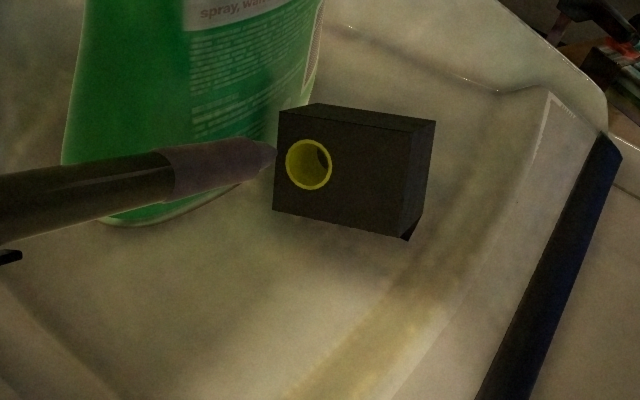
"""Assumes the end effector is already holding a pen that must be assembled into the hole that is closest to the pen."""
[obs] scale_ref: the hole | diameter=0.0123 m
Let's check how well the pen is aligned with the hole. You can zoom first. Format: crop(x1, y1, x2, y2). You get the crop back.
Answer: crop(160, 20, 380, 240)
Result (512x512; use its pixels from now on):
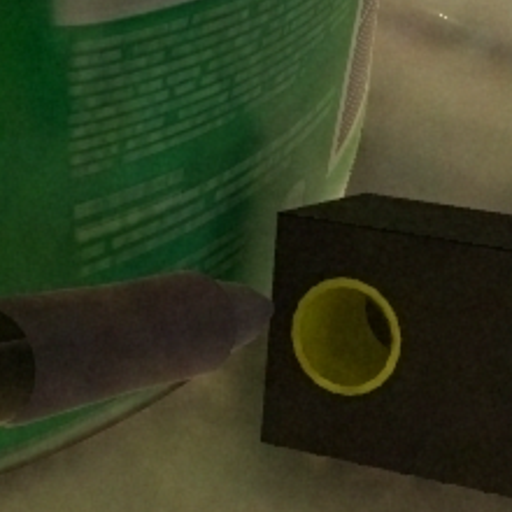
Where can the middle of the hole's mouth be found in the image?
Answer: [345, 337]
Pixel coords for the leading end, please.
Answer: [264, 308]
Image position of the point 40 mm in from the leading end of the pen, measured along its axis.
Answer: [46, 354]
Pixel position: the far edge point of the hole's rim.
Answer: [303, 352]
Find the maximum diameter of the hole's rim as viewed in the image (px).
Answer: 101 px
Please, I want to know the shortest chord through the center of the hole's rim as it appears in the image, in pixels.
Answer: 90 px
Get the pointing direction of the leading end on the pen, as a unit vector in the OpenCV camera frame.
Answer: [0.42, -0.17, 0.89]
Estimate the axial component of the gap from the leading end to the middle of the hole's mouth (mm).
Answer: 14.3 mm
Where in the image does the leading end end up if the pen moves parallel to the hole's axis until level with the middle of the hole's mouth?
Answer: [317, 289]
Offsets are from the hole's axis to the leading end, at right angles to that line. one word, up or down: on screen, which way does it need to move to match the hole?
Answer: down
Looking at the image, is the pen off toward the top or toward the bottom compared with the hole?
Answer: It's off toward the top of the image.
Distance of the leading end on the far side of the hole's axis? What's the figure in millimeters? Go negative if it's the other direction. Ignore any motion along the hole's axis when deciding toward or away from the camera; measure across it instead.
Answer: 1.2
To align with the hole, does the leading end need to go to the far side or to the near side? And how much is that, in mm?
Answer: near side, 1.2 mm
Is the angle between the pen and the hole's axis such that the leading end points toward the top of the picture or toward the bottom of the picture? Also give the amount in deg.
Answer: down, 3.5°
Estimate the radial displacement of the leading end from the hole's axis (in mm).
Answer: 6.7 mm
